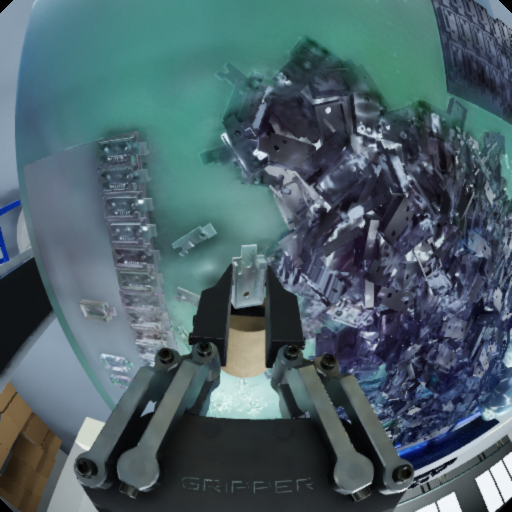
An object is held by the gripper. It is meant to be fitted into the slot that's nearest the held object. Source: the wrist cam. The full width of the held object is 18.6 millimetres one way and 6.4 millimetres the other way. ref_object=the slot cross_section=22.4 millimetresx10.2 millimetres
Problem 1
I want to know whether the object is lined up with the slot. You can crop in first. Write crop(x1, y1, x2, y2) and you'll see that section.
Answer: crop(190, 220, 320, 350)
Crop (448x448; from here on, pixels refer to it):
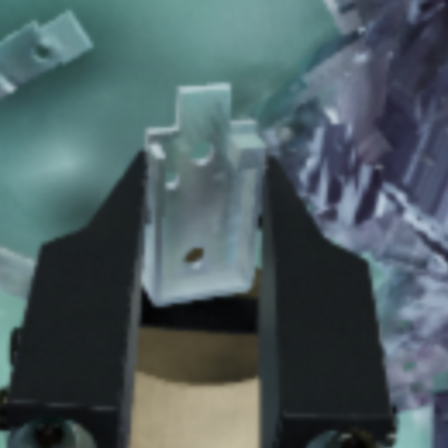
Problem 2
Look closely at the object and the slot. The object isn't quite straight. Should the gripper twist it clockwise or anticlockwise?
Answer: clockwise
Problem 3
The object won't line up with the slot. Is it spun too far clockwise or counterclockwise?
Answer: It's spun 20° too far counterclockwise.
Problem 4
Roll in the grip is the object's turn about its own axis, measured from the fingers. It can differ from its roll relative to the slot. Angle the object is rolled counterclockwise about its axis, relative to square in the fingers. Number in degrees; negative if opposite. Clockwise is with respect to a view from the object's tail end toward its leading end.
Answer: 20
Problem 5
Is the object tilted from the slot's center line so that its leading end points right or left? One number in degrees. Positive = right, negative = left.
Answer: 1
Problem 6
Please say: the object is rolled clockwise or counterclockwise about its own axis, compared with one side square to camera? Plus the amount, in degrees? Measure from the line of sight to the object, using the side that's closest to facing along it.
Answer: 21° counterclockwise
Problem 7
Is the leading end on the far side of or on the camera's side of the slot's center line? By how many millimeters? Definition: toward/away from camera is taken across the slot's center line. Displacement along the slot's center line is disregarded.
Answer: 1 mm to the camera's side
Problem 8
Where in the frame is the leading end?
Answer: (197, 288)
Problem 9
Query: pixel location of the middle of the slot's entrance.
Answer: (197, 312)
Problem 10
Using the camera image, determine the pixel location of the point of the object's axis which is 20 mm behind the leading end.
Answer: (203, 191)
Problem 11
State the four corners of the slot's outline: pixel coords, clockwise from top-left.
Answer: (138, 291), (257, 300), (259, 333), (134, 324)
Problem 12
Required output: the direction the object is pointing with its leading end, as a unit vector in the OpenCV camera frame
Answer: [-0.07, 0.90, 0.43]
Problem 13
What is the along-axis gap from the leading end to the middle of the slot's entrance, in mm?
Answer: 6
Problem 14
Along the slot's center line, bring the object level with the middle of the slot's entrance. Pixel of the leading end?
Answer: (194, 315)
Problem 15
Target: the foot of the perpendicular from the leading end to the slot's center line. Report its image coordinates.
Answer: (200, 285)
